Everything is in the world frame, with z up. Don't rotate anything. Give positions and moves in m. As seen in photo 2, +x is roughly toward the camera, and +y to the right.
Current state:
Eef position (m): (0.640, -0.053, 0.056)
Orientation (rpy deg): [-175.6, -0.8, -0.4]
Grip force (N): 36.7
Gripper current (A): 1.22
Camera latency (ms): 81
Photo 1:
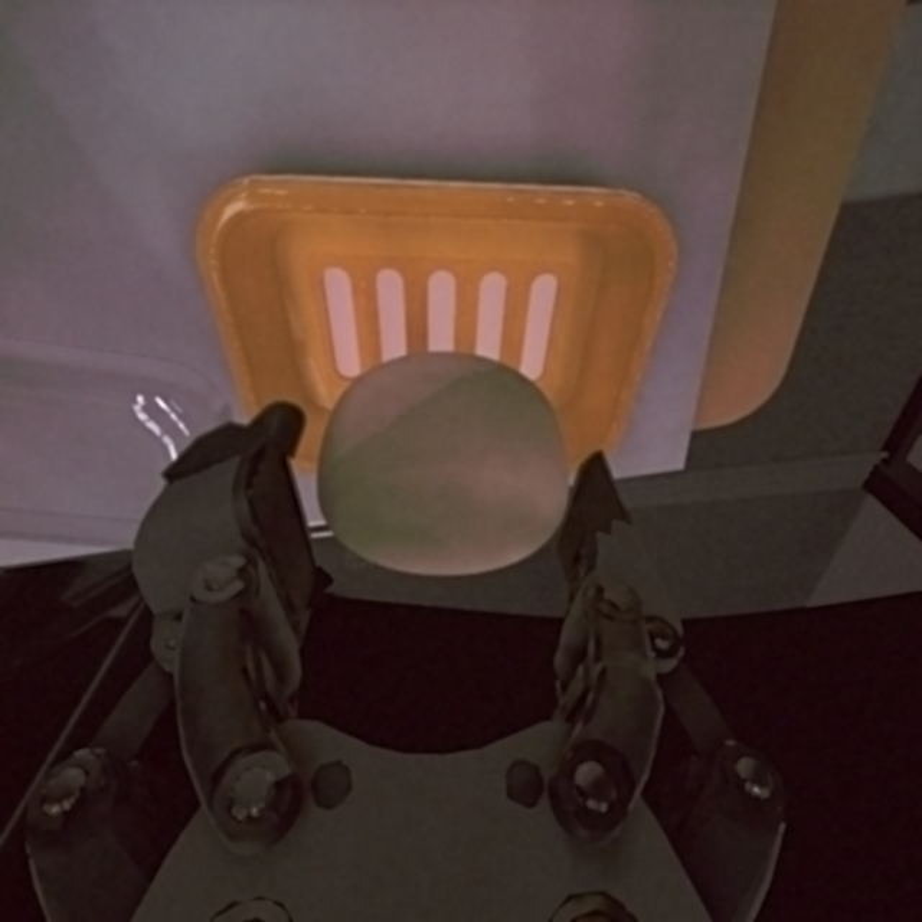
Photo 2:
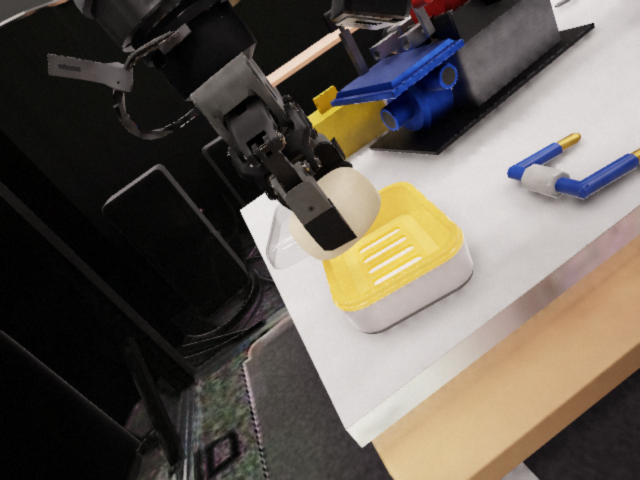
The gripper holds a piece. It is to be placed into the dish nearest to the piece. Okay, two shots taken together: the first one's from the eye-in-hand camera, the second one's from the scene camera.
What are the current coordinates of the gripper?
(0.640, -0.053, 0.056)

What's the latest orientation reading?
[-175.6, -0.8, -0.4]
